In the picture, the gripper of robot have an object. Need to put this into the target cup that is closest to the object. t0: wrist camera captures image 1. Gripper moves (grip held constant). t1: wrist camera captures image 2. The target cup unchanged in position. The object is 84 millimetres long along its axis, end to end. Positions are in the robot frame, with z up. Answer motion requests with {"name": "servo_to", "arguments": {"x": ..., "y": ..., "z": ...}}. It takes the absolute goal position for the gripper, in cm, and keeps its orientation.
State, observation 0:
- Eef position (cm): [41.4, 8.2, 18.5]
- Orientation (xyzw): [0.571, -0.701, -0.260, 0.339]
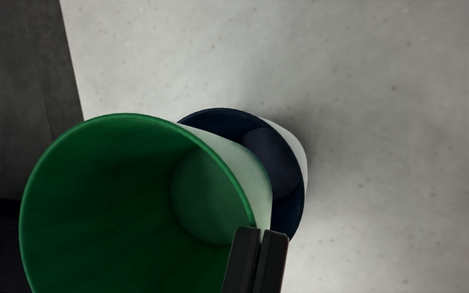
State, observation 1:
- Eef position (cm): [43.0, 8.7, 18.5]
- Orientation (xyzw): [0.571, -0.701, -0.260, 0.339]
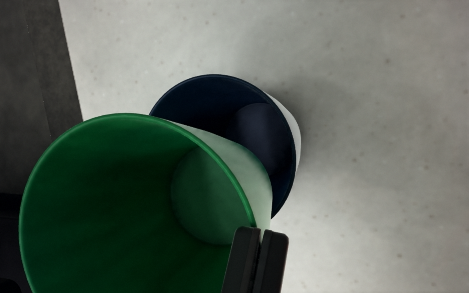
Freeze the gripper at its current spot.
{"name": "servo_to", "arguments": {"x": 43.0, "y": 8.7, "z": 18.5}}
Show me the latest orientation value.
[0.571, -0.701, -0.260, 0.339]
